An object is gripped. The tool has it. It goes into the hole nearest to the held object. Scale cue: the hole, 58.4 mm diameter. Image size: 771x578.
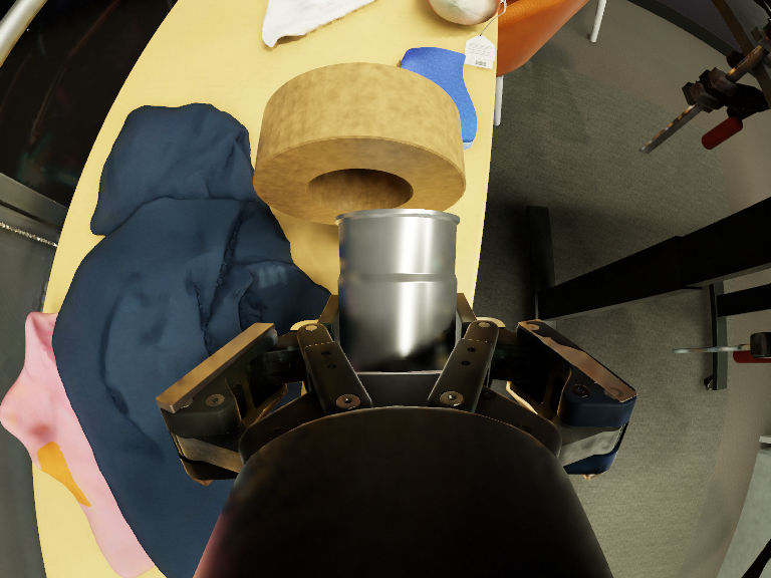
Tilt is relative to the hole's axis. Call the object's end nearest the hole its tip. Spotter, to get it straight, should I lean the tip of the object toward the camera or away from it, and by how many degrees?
Away from the camera, 11.8°
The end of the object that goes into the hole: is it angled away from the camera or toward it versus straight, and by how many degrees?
Toward the camera, 11.8°
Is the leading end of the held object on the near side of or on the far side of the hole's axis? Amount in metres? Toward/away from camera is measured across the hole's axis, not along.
0.0231 m to the near side
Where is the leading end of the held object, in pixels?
(397,218)
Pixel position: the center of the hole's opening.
(359,193)
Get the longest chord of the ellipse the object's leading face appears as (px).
125
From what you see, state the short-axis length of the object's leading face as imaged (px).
18
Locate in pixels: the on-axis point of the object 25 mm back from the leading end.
(397,272)
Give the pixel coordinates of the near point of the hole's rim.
(356,168)
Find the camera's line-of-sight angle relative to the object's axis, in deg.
81.9
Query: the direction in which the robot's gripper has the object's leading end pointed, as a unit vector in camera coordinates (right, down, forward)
[0.00, -1.00, -0.05]
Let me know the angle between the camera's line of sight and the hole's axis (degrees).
66.1
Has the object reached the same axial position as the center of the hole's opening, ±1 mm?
no
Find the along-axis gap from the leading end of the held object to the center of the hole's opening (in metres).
0.0232
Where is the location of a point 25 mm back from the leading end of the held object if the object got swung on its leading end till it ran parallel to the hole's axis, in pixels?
(398,271)
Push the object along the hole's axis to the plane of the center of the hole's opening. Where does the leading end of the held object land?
(396,174)
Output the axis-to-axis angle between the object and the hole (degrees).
11.8
